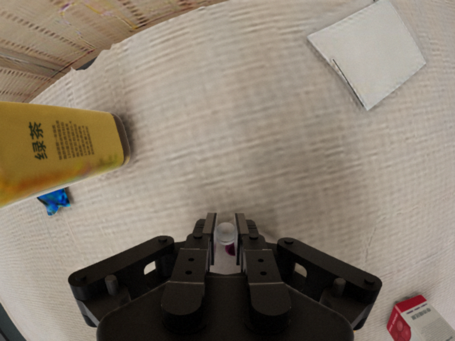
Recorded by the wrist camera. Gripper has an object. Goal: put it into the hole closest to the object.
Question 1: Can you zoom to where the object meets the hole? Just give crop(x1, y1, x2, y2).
crop(190, 190, 290, 290)
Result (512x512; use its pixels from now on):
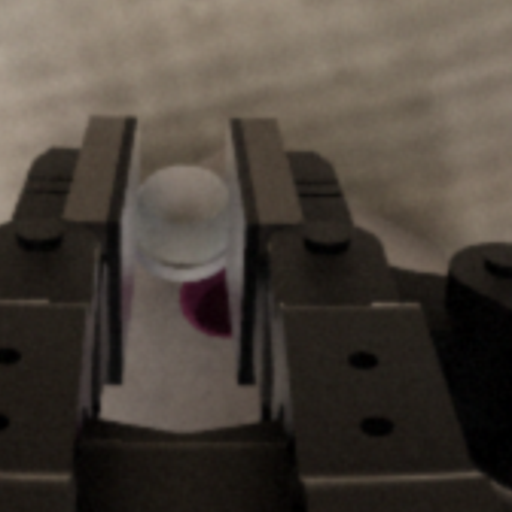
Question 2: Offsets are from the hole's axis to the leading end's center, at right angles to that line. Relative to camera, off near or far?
Near
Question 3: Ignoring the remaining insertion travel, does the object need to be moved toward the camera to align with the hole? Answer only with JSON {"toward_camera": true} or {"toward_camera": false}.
{"toward_camera": false}
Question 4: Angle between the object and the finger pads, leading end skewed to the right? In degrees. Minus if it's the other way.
0
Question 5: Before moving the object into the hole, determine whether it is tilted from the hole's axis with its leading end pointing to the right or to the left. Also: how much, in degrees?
left, 17 degrees
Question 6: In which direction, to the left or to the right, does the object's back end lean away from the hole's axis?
right
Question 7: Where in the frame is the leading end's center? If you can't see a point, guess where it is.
[182, 246]
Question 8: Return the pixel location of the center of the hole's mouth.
[233, 291]
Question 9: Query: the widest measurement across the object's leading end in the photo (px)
99 px
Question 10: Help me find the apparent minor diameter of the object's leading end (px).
68 px
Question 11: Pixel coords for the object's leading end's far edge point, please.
[168, 213]
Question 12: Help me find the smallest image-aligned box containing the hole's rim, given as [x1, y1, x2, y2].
[186, 252, 281, 332]
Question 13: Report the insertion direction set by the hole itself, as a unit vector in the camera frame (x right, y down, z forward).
[0.23, 0.77, 0.60]
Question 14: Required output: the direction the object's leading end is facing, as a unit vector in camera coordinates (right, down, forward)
[-0.02, 0.88, 0.47]
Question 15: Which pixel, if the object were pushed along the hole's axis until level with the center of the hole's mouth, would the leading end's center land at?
[210, 308]
